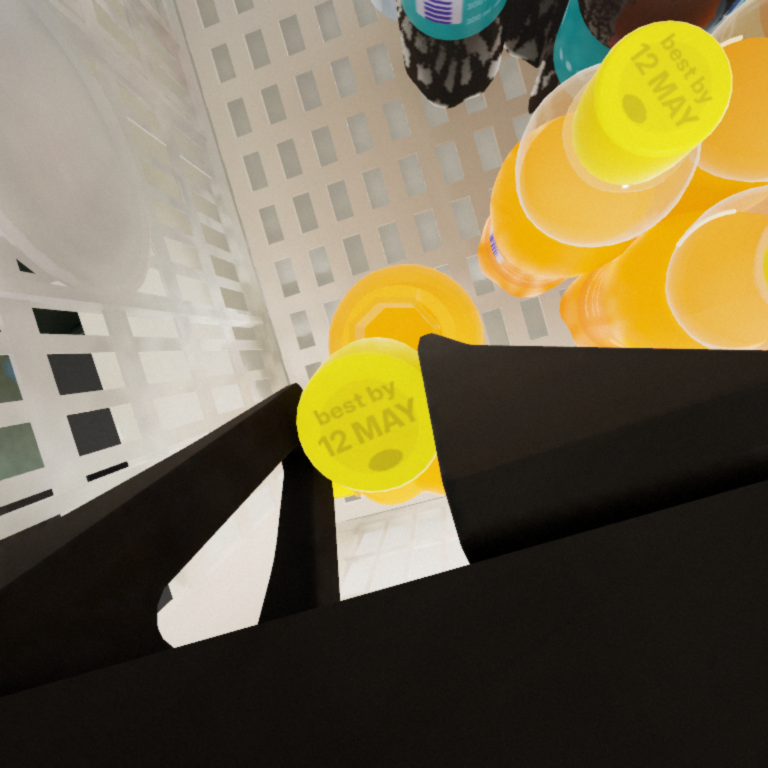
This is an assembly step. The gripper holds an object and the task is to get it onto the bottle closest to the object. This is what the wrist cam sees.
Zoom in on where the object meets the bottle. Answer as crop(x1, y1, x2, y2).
crop(190, 290, 480, 580)
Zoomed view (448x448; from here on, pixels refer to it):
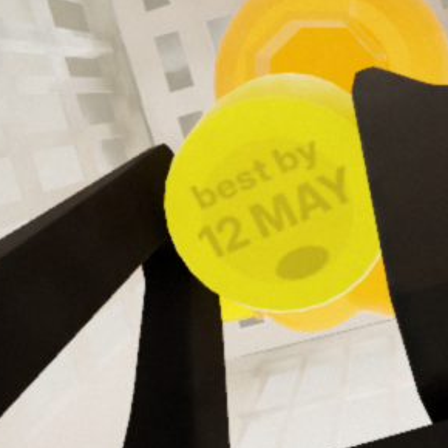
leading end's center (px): (290, 168)
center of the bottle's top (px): (314, 80)
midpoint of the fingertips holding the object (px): (278, 147)
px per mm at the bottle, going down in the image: 6.5
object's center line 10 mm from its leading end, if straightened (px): (279, 176)
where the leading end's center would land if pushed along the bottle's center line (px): (297, 161)
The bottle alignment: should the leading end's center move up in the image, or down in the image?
up
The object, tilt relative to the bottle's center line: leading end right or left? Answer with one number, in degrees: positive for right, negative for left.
-2.6
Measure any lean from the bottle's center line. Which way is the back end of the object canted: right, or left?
It's canted right.
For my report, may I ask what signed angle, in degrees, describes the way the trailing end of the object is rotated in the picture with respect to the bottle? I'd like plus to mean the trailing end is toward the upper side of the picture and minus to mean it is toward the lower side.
-9.7°
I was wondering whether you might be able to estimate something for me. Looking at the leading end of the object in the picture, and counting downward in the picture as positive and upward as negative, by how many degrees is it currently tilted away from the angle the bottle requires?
-9.7°
